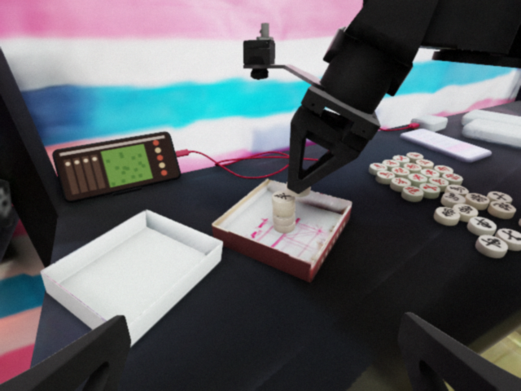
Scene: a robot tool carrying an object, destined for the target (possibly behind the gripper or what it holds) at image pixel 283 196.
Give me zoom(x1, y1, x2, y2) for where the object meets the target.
zoom(240, 140, 340, 240)
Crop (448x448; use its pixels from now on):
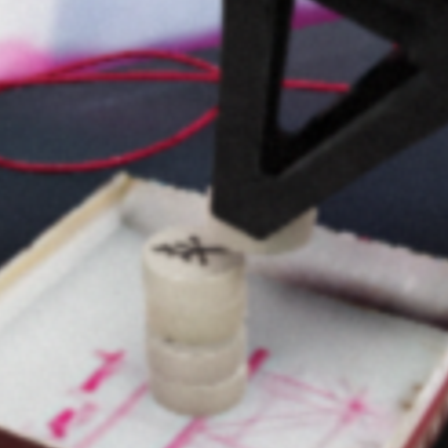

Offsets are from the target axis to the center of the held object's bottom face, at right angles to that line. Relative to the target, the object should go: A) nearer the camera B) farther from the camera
B

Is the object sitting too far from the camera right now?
No

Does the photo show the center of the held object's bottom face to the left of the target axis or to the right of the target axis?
Right
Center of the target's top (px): [193, 250]
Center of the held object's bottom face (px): [258, 232]
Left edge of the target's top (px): [141, 249]
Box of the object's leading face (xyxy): [204, 211, 312, 256]
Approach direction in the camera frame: [0.02, 0.85, 0.53]
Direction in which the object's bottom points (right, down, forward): [-0.01, 0.90, 0.43]
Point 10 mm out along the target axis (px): [194, 216]
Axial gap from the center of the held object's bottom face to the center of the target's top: 7.9 mm
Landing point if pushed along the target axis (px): [257, 259]
